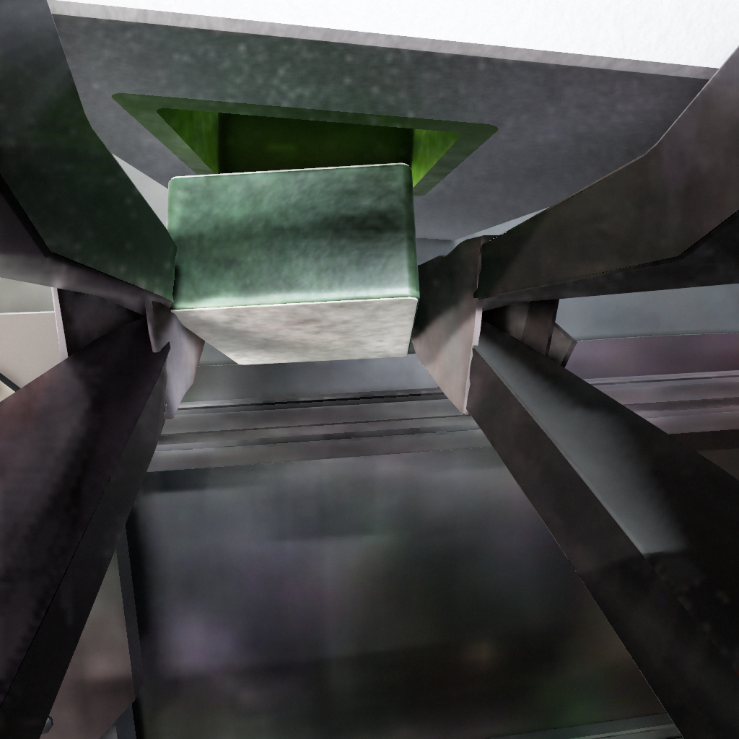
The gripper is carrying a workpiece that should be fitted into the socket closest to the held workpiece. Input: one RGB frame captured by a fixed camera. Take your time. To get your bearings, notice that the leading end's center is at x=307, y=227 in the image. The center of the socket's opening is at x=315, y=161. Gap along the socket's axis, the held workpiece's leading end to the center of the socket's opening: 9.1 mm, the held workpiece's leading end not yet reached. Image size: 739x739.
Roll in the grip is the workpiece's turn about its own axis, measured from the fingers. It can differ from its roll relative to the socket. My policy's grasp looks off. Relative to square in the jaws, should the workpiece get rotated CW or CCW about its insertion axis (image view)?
CW
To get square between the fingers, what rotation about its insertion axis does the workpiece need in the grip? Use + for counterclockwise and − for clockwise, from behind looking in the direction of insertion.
-14°
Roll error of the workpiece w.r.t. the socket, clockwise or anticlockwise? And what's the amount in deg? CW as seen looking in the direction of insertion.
anticlockwise, 7°
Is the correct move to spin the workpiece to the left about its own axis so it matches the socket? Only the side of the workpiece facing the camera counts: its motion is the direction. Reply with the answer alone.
no
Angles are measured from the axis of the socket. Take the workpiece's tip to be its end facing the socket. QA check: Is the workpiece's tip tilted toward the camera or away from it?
The tip is tilted 21° away from the camera.
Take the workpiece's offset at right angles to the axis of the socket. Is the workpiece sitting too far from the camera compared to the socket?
Yes
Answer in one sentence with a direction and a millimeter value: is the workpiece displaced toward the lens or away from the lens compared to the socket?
It is displaced 10.6 mm away from the lens.
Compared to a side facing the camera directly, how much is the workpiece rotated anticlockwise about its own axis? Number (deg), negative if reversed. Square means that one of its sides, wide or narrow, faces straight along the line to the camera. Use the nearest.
8
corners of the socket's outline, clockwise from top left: x=151, y=107, x=463, y=132, x=409, y=192, x=219, y=179
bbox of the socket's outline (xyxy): [151, 107, 463, 192]
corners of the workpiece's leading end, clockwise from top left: x=164, y=172, x=412, y=157, x=403, y=263, x=239, y=272
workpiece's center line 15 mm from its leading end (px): x=309, y=305
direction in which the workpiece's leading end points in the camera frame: [-0.04, -0.98, 0.19]
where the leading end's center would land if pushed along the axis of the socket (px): x=309, y=175
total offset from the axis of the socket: 10.7 mm
